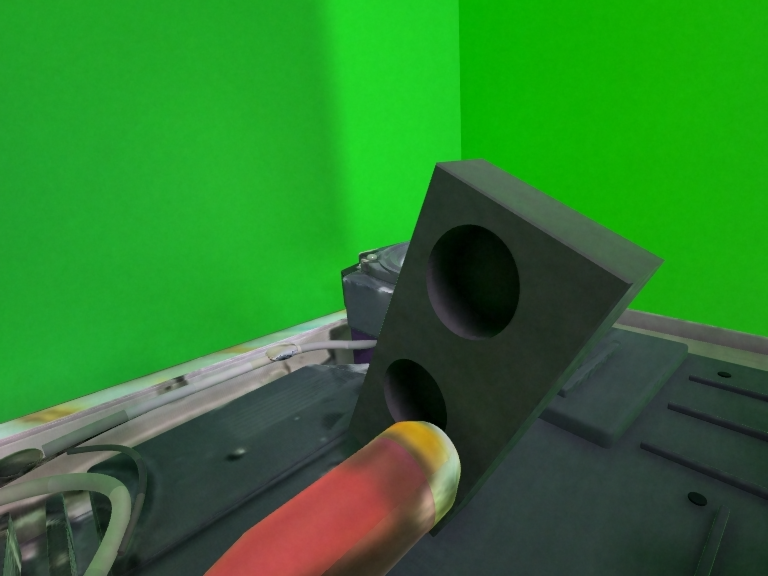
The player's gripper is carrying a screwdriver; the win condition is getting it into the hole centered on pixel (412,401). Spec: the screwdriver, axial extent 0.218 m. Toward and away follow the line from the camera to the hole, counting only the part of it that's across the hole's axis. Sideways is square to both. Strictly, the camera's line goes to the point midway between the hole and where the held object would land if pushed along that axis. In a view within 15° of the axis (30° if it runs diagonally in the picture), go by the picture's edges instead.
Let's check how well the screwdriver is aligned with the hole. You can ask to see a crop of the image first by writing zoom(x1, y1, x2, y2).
zoom(210, 146, 640, 576)
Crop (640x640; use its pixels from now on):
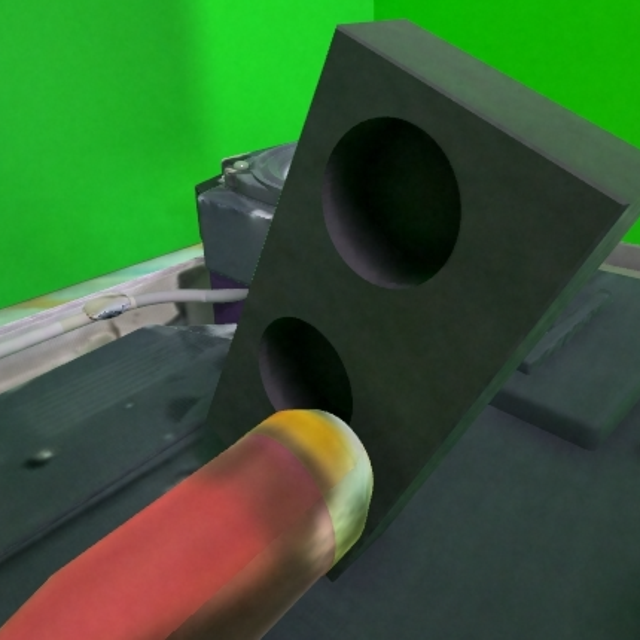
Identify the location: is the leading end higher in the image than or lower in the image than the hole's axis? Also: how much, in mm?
17.0 mm lower
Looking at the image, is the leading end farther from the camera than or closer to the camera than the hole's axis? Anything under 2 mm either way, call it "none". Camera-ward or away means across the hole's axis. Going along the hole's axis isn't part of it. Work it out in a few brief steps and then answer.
Leading end at [334, 457], hole at [301, 380]
Gap along the axis ≈ 9.4 mm
Pushed straight in, it lands at [362, 435]
Its miss has a component of 20.9 px closer to the camera
Scale that way ≈ 2.64 px/mm
Offset = 20.9 / 2.64 = 7.9 mm
So: Closer
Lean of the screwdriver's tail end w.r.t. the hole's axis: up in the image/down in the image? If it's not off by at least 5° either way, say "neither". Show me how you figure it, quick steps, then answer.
Leading end at [334, 457]
30 mm back along its center line: [224, 547]
If it were straight, that would be at [222, 544]
The difference has a component of 3.5 px down in the image
At about 6.18 px/mm, that's 3.5 / 6.18 = 0.6 mm
Its tail end leans asin(0.6 / 30) = 1° that way, so its leading end points up in the image
So: neither
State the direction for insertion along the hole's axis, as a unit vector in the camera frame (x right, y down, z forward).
[0.74, -0.25, 0.63]
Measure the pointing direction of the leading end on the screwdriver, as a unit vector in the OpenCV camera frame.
[0.73, -0.27, 0.63]
